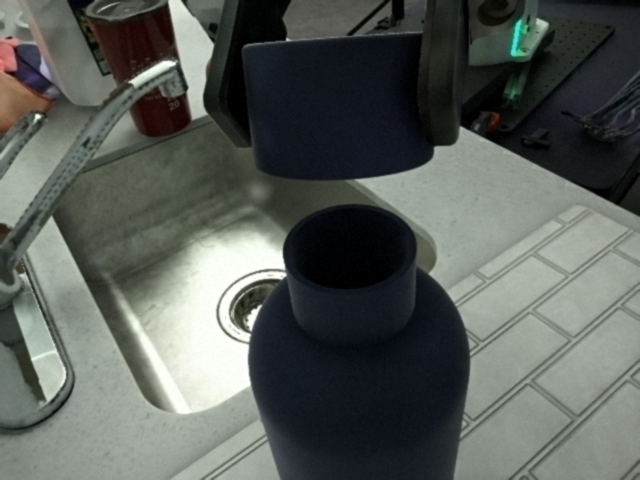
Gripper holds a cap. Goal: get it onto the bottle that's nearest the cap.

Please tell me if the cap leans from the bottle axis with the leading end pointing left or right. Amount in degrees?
left, 1 degree
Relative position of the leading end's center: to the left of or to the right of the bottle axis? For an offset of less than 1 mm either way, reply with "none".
none
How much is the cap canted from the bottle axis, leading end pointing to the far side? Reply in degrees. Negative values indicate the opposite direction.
-22
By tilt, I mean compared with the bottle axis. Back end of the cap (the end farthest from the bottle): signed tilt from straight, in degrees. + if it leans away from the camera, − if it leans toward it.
22°
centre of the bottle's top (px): (348, 245)
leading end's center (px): (343, 160)
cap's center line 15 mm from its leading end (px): (339, 96)
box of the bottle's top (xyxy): [282, 204, 416, 295]
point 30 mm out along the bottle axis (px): (341, 151)
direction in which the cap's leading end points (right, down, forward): [0.07, 0.94, 0.33]
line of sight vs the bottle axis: 48 degrees
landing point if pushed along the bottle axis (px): (349, 244)
